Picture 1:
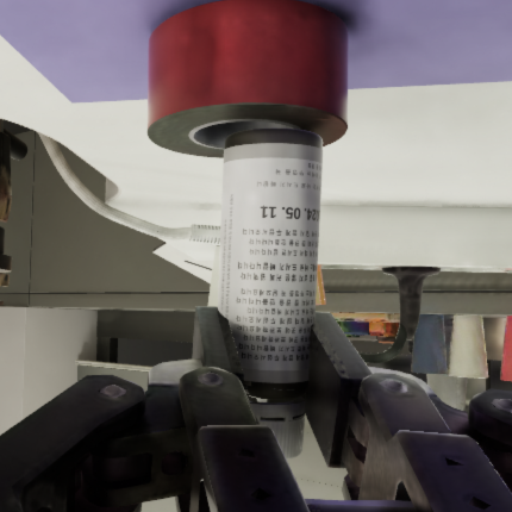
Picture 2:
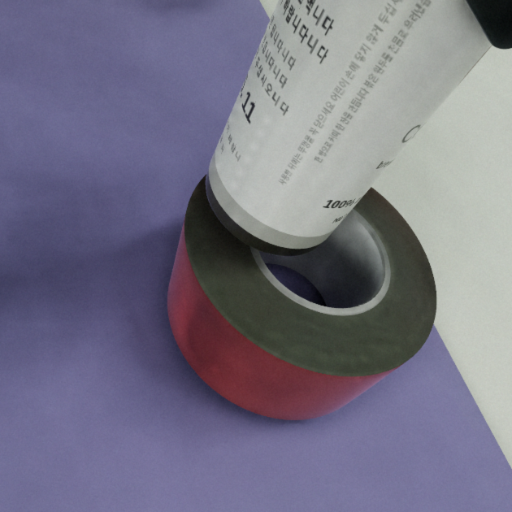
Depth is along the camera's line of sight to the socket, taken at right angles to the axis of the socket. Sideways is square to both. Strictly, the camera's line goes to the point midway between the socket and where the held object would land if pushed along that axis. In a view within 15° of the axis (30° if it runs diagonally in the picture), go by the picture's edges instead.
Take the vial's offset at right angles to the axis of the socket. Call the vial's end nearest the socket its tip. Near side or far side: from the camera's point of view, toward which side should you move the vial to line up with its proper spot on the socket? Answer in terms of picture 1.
Far side
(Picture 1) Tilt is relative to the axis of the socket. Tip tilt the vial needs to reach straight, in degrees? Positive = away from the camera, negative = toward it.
+5°
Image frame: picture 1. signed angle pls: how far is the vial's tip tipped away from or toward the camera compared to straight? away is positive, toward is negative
-5°
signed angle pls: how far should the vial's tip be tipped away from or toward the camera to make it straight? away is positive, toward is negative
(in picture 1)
+5°
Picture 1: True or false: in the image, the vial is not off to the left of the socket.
True
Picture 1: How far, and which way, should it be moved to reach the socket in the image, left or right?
7.1 mm left
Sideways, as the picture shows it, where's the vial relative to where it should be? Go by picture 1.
Too far right
